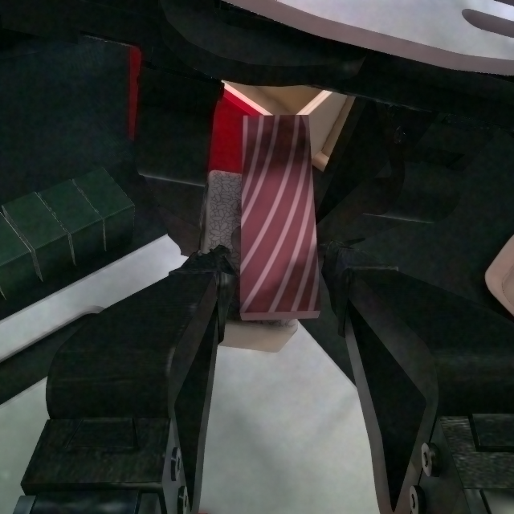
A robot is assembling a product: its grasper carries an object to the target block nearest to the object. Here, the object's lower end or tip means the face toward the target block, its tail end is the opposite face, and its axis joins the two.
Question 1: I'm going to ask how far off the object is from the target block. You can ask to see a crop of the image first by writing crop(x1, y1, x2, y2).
crop(180, 80, 470, 370)
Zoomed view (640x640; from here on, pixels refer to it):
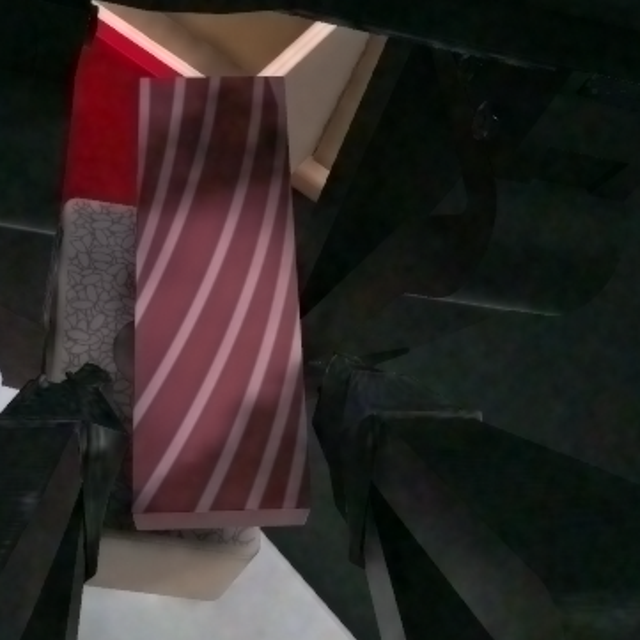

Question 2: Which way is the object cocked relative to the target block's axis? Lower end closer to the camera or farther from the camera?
farther

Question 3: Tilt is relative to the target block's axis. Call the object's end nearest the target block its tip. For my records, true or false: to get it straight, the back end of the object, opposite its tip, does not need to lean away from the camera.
False

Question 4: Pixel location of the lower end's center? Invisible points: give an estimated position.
[216, 303]

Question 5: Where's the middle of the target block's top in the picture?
[159, 350]

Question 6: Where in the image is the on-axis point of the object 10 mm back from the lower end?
[216, 272]

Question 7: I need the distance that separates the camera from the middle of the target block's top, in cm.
18.0 cm

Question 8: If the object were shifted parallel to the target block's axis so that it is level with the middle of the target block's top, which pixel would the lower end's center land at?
[190, 359]
